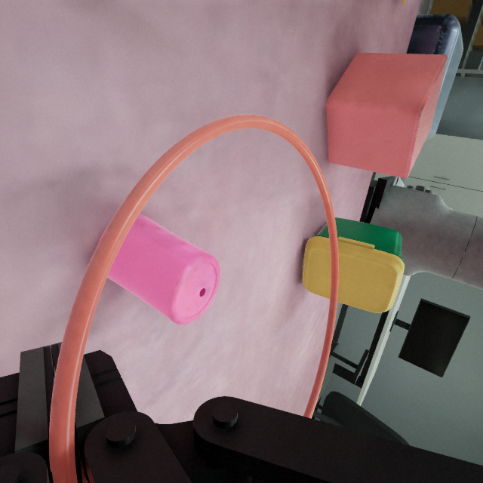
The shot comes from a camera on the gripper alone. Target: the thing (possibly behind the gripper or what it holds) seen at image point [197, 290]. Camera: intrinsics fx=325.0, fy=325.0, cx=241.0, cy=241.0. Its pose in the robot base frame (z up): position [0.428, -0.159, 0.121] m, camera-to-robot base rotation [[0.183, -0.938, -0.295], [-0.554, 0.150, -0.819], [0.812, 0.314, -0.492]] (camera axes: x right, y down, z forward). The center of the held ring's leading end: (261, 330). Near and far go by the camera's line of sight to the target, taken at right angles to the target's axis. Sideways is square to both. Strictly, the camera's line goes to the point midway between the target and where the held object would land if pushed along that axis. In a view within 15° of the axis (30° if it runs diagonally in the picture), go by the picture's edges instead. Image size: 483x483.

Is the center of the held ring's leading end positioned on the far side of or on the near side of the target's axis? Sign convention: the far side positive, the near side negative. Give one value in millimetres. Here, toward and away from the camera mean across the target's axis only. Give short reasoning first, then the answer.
Leading end at (261, 330), target at (197, 290)
Gap along the axis ≈ 24.3 mm
Pushed straight on, it lands at (209, 302)
Its miss has a component of 16.0 px to the far side
Scale that way ≈ 1.37 px/mm
Offset = 16.0 / 1.37 = 11.7 mm
So: 11.7

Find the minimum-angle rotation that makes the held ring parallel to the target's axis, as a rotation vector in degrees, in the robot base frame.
[2, -14, 0]

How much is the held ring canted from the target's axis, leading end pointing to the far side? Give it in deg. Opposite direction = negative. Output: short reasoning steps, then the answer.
Leading end at (261, 330)
10 mm back along its center line: (286, 337)
If it were straight, that would be at (285, 343)
The difference has a component of 1.2 px to the near side
At about 0.82 px/mm, that's 1.2 / 0.82 = 1.5 mm
Its tail end leans asin(1.5 / 10) = 9° that way, so its leading end points to the far side
So: 9

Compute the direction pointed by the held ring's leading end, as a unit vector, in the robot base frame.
[-0.24, -0.03, -0.97]

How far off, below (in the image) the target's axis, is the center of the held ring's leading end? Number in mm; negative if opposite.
2.0

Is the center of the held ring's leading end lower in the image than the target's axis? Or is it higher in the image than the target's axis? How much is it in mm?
2.0 mm lower

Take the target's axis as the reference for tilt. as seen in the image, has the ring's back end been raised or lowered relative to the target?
it's been raised.

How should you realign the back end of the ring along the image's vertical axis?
Tilt it down
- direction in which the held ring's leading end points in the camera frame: [-0.82, -0.09, 0.57]
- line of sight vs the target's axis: 57°
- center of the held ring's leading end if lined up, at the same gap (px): (252, 319)
